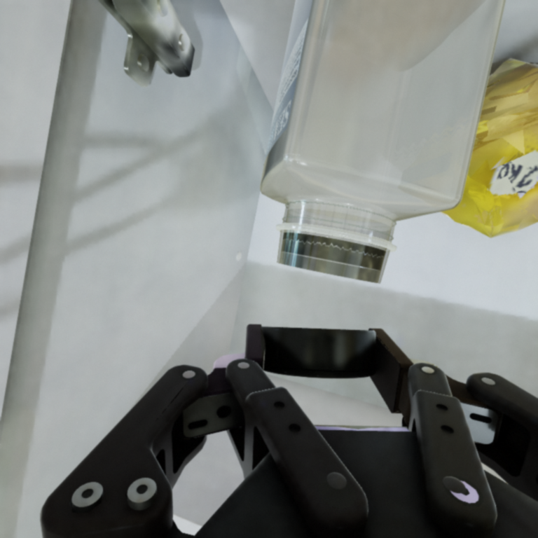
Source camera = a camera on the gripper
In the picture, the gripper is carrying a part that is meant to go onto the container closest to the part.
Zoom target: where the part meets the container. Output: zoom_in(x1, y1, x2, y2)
zoom_in(240, 200, 460, 420)
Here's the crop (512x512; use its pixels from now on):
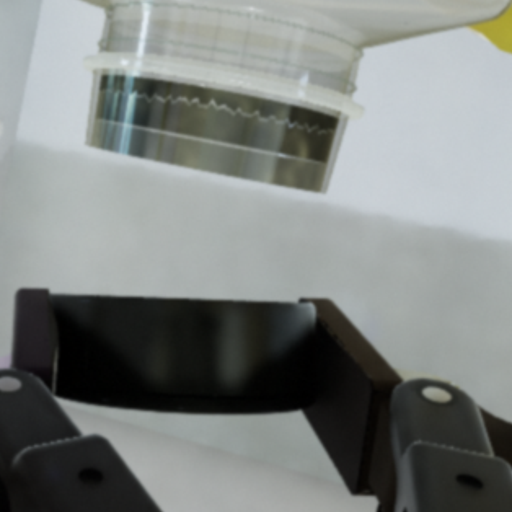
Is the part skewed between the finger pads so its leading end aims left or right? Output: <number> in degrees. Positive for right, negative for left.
0
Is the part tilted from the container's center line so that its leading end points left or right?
Left
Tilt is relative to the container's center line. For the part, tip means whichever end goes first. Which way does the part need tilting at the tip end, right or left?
Right
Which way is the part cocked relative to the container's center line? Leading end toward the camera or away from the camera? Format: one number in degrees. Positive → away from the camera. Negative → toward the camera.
11
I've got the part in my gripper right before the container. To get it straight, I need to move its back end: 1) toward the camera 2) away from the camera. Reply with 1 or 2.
2
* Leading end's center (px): (176, 298)
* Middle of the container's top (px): (202, 168)
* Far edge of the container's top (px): (202, 166)
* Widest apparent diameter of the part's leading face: 270 px
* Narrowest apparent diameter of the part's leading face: 5 px
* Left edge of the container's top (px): (85, 144)
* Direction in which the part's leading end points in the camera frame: [0.04, -0.98, 0.17]
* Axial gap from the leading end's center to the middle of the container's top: 27.5 mm
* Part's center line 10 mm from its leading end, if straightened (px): (167, 345)
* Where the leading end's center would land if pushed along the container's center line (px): (203, 168)
